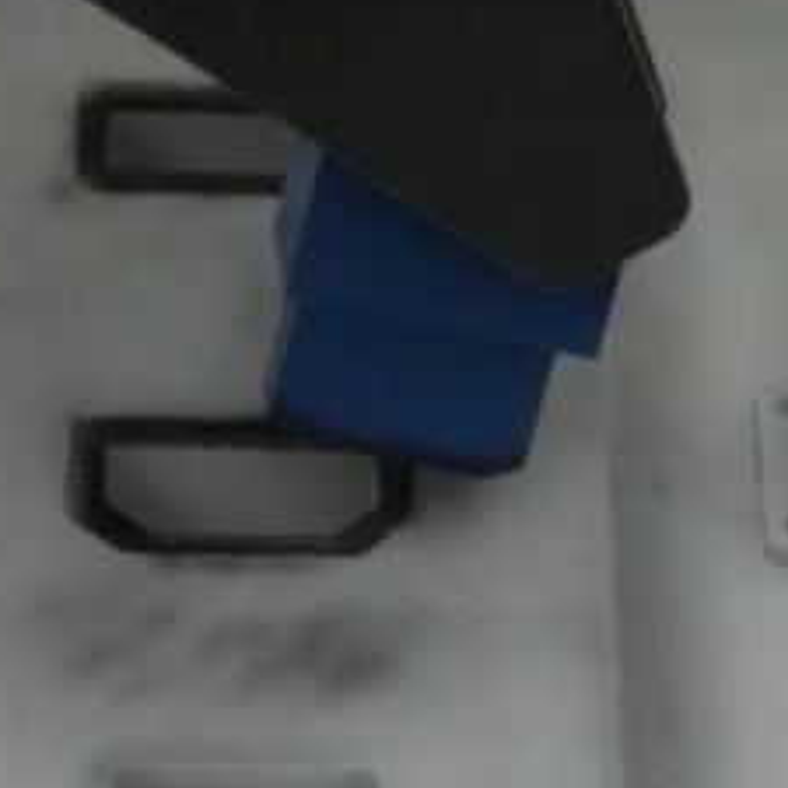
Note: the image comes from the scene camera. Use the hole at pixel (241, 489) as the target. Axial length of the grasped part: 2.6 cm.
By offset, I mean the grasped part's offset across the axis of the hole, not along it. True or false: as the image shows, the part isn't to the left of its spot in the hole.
True
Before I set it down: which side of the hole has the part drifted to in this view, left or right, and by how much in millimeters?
Right, 10 millimeters
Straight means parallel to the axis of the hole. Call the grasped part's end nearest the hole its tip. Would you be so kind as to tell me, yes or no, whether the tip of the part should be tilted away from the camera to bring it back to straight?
Yes
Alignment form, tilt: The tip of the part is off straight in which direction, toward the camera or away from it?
The tip is off straight by 19° toward the camera.
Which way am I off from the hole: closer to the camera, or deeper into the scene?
Closer to the camera.
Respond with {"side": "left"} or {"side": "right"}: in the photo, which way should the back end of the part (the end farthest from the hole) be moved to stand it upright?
{"side": "left"}
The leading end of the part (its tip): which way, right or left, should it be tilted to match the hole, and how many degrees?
Right, 12°
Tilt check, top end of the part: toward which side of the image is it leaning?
Right
